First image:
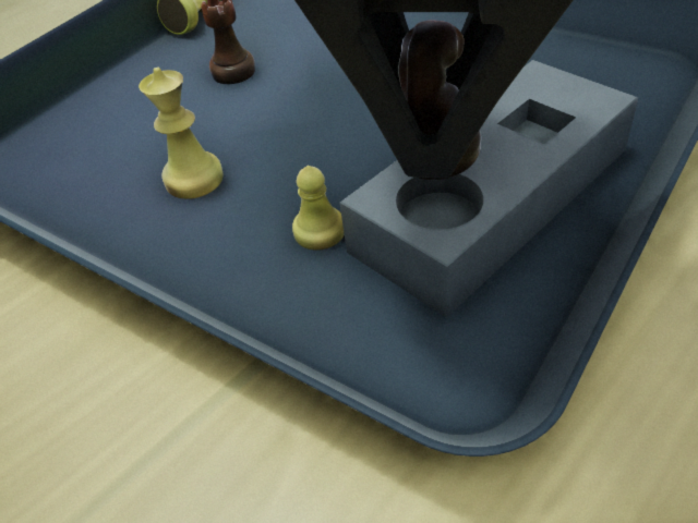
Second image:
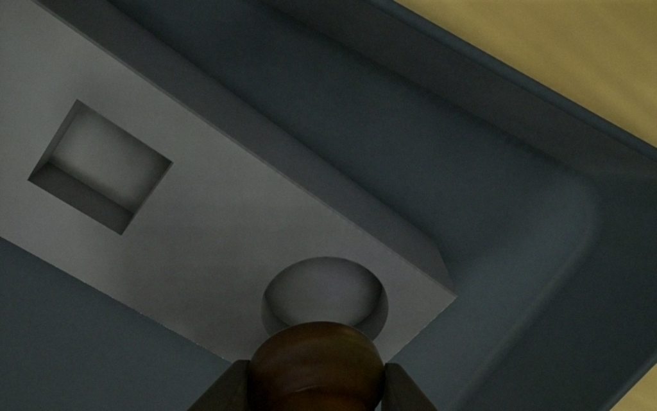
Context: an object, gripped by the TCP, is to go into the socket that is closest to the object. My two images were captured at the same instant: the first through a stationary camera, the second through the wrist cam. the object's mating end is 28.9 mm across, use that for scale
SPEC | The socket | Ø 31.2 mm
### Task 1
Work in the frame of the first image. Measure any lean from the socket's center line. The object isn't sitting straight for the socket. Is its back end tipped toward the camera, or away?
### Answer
Toward
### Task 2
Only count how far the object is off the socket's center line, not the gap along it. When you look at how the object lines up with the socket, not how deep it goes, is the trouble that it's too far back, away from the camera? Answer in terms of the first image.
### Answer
Yes
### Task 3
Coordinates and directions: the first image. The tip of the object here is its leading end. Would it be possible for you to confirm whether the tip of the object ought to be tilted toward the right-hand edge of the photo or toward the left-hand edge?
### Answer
It ought to be tilted toward the left-hand edge.
